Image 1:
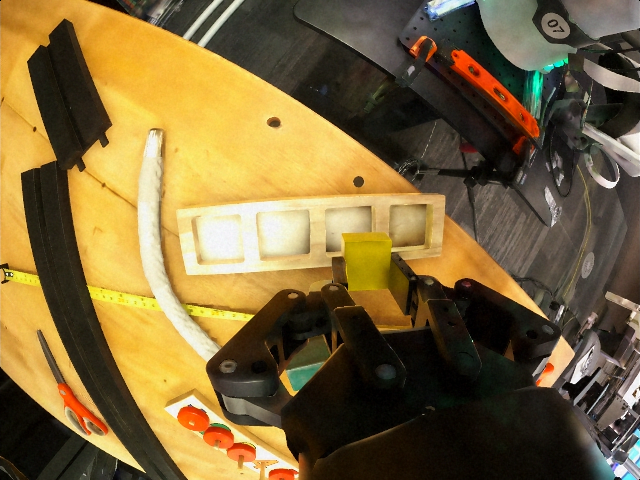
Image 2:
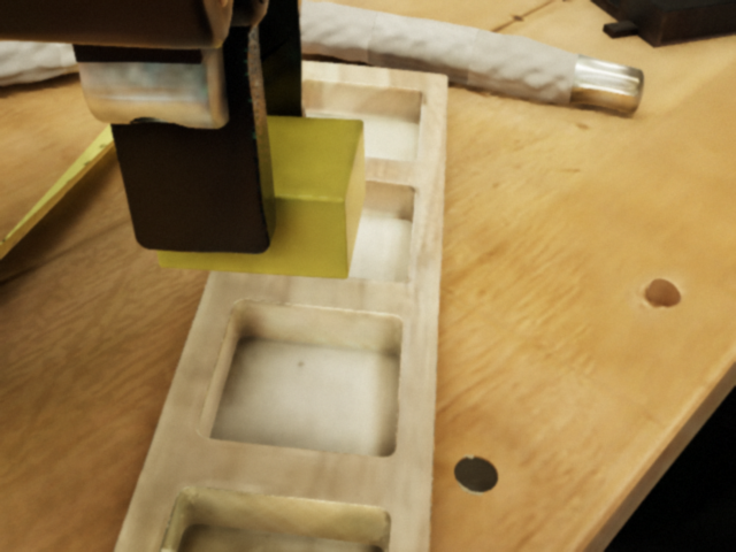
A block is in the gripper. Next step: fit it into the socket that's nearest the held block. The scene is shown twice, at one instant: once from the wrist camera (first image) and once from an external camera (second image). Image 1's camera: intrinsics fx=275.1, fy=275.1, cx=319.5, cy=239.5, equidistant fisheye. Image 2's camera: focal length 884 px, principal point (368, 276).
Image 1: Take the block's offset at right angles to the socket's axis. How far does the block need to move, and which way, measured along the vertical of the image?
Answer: 8 mm toward the top
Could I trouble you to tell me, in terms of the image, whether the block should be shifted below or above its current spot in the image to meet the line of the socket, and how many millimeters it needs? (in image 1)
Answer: Above, 8 mm
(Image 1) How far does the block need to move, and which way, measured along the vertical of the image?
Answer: 8 mm toward the top
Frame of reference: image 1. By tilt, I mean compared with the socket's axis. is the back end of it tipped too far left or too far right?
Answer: left
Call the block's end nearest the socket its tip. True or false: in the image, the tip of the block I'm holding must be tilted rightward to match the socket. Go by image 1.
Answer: False
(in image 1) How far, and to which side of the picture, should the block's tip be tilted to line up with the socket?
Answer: 4° to the left
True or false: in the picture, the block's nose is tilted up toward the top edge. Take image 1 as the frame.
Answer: True
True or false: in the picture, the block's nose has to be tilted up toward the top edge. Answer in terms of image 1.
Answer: False
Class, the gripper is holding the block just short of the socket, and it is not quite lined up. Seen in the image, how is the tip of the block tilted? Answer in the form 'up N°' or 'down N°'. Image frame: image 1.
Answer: up 4°
